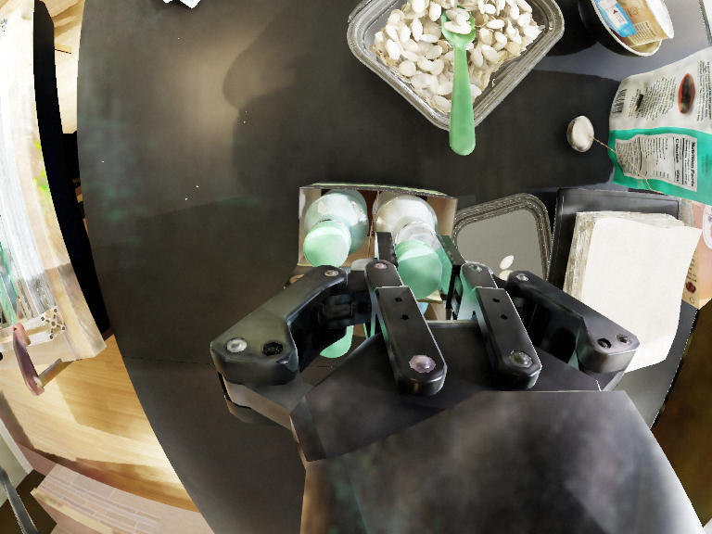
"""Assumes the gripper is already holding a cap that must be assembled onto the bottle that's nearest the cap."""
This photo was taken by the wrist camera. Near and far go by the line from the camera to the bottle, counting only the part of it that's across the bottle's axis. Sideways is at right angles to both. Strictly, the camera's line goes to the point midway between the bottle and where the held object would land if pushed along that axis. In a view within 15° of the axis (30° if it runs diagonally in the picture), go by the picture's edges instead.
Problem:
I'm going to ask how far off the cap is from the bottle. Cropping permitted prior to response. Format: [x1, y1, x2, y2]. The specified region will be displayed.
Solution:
[330, 200, 450, 320]
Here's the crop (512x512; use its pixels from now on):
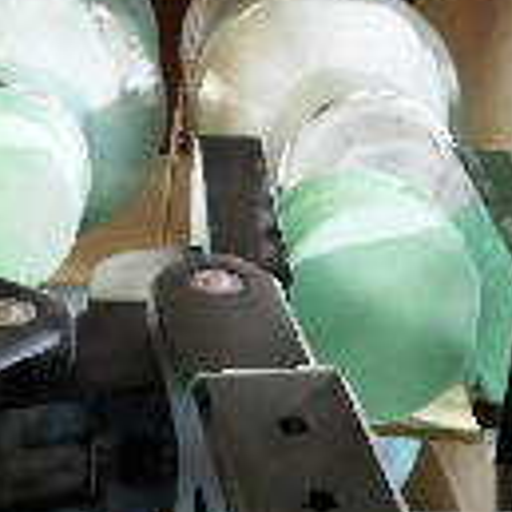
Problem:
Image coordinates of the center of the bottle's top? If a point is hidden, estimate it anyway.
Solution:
(391, 215)
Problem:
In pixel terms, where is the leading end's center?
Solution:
(347, 270)
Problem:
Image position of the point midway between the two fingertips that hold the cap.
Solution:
(345, 219)
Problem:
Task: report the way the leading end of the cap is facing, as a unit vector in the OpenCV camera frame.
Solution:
[0.00, -0.28, 0.96]
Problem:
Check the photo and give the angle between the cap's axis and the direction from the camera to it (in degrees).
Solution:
18
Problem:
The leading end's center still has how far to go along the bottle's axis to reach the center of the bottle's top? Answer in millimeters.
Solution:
16.2 mm
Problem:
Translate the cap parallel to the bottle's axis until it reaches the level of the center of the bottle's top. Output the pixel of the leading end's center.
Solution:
(330, 234)
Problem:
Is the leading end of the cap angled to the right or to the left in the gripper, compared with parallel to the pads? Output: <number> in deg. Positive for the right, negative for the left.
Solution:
0
